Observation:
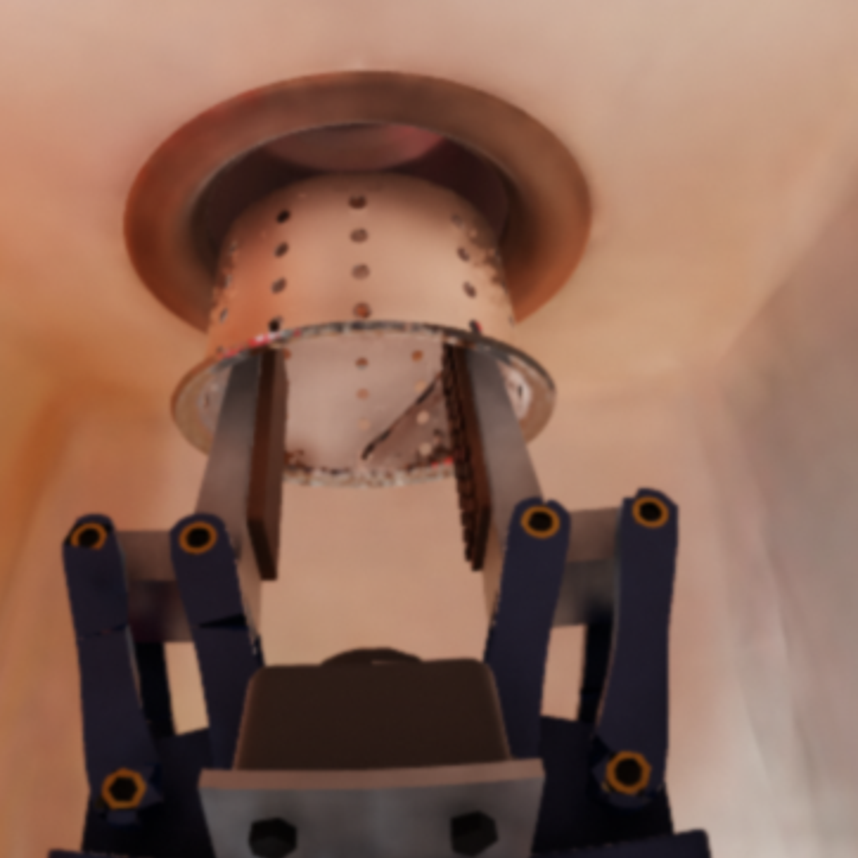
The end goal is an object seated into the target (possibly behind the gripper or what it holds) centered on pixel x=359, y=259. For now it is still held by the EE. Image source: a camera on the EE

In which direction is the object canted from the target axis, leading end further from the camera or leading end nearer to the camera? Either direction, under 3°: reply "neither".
neither
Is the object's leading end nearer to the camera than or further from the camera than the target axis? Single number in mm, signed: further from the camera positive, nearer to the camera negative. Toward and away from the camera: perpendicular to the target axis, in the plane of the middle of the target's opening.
-6
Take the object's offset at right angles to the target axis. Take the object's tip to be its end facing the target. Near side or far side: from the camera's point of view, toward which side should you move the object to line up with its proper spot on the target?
Far side
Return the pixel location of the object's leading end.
(359, 258)
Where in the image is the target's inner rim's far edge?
(362, 351)
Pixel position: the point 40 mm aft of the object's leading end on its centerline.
(364, 415)
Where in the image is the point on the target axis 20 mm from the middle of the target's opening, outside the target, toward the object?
(362, 330)
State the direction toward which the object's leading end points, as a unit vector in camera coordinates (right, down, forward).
[0.01, -0.88, 0.47]
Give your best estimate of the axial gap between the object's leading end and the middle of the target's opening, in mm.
4 mm
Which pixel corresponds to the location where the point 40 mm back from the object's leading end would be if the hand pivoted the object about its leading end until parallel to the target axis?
(364, 415)
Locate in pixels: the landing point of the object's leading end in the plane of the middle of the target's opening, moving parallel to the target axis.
(358, 244)
